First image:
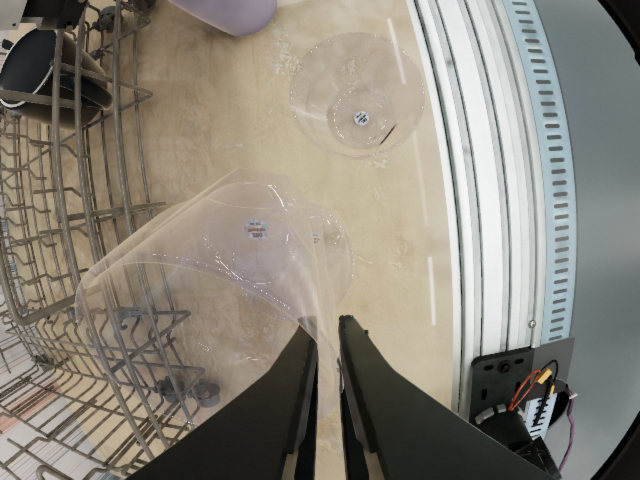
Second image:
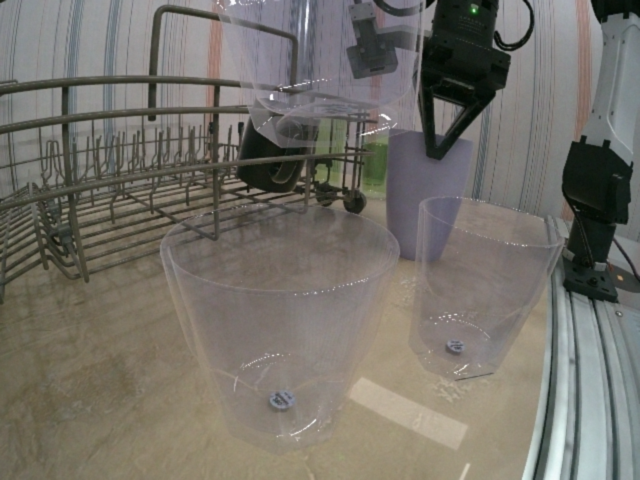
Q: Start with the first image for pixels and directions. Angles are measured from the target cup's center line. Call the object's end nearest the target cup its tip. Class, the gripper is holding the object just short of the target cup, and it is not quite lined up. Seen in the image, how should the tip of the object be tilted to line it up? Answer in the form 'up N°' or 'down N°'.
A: down 20°

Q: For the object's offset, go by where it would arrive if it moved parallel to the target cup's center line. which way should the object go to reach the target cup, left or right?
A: right

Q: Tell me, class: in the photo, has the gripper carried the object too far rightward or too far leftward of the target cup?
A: It has carried it too far leftward.

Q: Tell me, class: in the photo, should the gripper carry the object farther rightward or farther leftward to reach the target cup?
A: It should carry it farther rightward.

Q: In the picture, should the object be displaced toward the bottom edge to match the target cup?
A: Yes

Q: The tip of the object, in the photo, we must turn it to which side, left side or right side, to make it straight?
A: right

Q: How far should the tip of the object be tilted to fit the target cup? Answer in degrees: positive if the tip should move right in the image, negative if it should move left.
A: +7°
